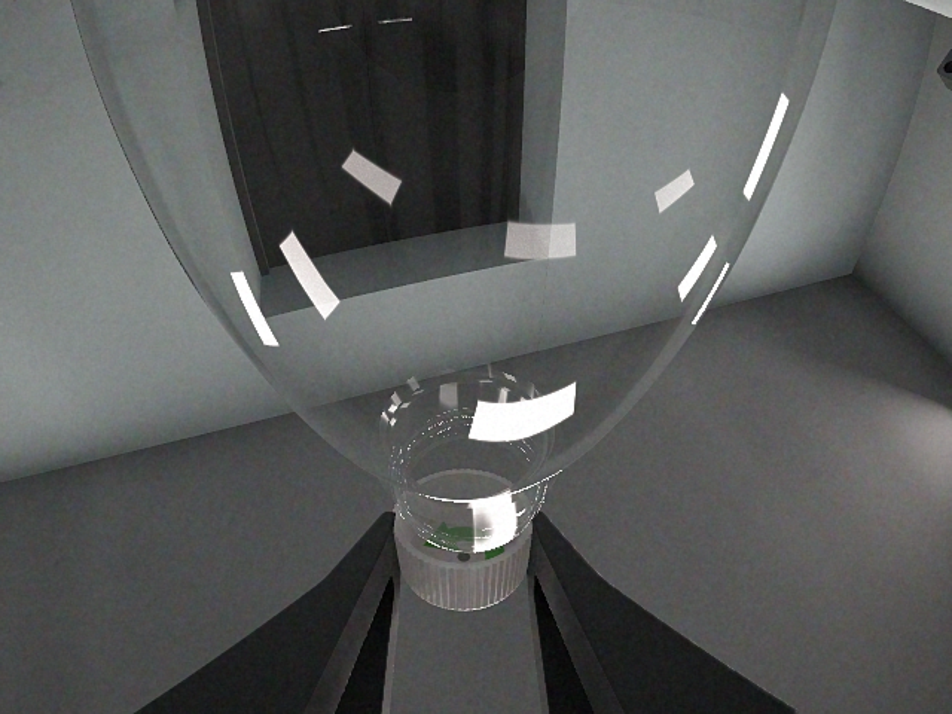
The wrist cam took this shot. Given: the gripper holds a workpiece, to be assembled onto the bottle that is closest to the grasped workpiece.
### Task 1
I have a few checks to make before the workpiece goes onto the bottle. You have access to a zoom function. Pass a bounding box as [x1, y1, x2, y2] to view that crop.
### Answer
[310, 340, 620, 650]
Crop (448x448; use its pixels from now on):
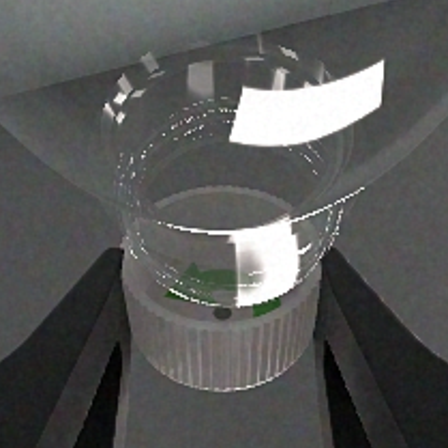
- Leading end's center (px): [221, 251]
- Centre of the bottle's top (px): [230, 215]
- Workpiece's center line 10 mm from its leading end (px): [221, 293]
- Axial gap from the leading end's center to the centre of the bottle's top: 14 mm
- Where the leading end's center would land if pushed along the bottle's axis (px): [218, 205]
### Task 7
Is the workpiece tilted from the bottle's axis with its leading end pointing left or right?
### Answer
Right
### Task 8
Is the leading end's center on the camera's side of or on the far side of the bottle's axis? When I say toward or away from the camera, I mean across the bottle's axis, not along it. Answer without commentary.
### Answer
Far side
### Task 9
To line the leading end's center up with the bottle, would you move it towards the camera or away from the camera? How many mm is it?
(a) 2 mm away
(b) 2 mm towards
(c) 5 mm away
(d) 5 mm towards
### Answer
b
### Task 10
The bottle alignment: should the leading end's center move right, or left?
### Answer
Right
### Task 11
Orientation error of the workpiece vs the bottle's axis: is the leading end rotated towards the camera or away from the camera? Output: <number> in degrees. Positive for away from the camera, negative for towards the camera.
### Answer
17
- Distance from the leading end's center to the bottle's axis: 2 mm
